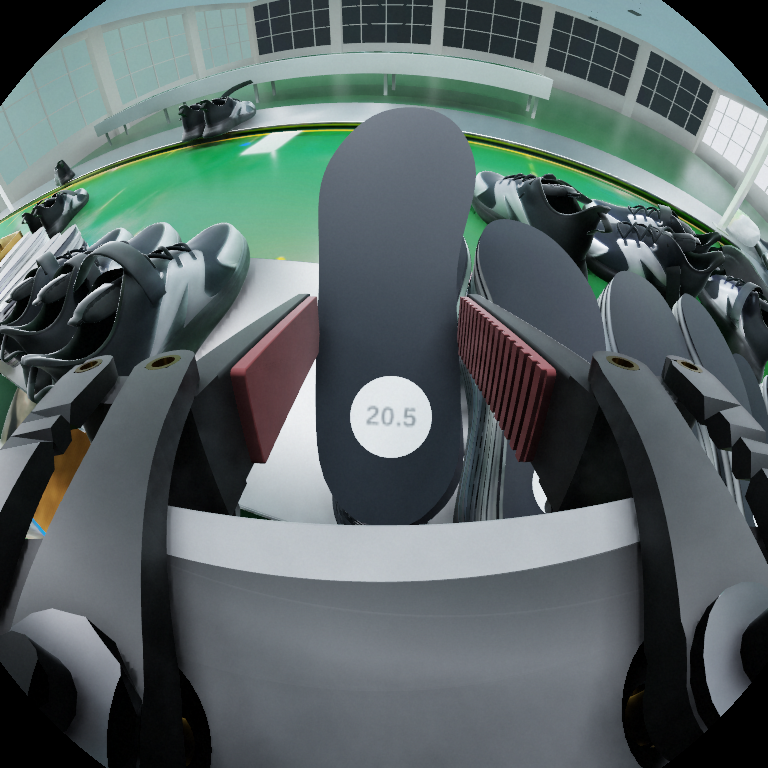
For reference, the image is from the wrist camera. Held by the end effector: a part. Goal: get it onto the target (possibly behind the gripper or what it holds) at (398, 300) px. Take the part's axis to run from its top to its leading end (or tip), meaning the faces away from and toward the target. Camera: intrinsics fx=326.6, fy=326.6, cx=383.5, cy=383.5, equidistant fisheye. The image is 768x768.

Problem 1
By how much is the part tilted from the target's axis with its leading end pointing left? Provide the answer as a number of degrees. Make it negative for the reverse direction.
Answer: 0.8
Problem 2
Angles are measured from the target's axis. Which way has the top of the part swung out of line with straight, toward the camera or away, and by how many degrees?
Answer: Toward the camera, 19.4°
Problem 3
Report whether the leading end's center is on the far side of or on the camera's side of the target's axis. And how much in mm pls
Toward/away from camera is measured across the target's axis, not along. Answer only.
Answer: camera's side, 5.4 mm
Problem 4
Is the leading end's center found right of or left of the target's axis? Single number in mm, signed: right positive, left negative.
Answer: -5.8
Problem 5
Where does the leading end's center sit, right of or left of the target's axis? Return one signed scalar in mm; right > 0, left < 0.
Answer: -5.8
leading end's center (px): (387, 246)
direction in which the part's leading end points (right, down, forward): [-0.01, 0.18, 0.98]
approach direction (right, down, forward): [-0.01, 0.50, 0.87]
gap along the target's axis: 39.7 mm
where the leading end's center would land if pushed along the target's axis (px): (386, 307)
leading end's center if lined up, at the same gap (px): (401, 239)
